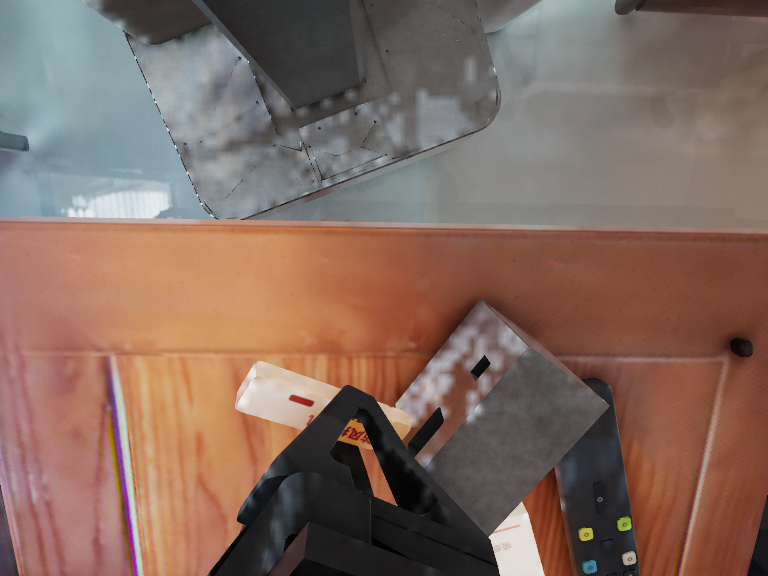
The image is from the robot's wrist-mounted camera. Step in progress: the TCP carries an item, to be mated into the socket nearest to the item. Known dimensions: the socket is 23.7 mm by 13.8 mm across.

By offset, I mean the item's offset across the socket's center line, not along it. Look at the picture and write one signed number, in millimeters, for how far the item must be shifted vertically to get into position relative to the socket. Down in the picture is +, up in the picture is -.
-6 mm
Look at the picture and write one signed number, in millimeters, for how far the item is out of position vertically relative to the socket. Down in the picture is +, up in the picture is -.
+6 mm
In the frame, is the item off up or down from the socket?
down
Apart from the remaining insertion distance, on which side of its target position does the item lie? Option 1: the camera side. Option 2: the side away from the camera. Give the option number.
2
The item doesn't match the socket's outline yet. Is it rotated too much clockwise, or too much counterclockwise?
It's rotated too much clockwise.
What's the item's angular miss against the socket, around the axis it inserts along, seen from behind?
8.9 degrees clockwise
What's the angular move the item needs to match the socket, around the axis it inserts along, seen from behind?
8.9 degrees counterclockwise
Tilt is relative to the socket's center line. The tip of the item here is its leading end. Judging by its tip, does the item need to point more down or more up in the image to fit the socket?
down
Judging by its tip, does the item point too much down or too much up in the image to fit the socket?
up
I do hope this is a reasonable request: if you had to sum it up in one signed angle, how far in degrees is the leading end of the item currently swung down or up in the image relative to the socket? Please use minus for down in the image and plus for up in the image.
+12.7°
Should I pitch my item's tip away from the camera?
No.
